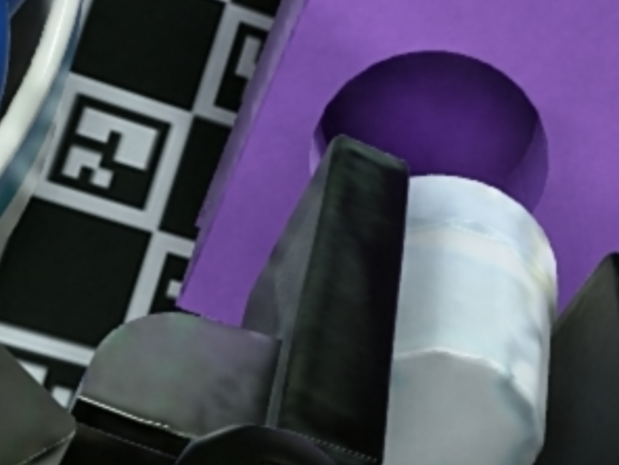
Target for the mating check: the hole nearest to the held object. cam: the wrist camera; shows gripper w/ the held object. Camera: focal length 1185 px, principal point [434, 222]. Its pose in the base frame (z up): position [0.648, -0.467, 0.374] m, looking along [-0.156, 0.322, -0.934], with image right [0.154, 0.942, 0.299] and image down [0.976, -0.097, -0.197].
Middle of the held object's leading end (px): [433, 280]
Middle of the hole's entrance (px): [429, 164]
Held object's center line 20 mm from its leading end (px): [432, 409]
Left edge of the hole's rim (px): [308, 166]
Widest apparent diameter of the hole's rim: 239 px
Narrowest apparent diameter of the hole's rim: 215 px
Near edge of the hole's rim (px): [427, 50]
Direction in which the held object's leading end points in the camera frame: [0.00, -0.51, 0.86]
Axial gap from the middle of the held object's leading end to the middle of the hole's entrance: 19.0 mm
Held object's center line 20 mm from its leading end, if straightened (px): [435, 405]
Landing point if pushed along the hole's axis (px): [431, 191]

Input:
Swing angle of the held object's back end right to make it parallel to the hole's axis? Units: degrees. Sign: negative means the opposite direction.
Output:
1

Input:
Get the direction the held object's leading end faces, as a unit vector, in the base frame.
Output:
[-0.64, 0.33, -0.70]

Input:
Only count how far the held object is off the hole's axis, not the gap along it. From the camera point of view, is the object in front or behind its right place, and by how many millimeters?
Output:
Behind, 3.5 mm

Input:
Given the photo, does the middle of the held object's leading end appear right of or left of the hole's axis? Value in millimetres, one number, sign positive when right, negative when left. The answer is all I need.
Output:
0.2

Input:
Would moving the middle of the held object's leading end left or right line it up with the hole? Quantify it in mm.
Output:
Left, 0.2 mm

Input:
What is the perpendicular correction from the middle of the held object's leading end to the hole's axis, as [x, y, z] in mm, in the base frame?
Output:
[-2.7, -0.5, 2.1]

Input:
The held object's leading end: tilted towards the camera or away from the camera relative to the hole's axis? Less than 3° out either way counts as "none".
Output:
none

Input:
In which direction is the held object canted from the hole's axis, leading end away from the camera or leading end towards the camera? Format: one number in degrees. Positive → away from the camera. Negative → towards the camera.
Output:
-1

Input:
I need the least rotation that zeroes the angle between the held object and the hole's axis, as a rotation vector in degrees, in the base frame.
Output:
[-1, -1, 0]
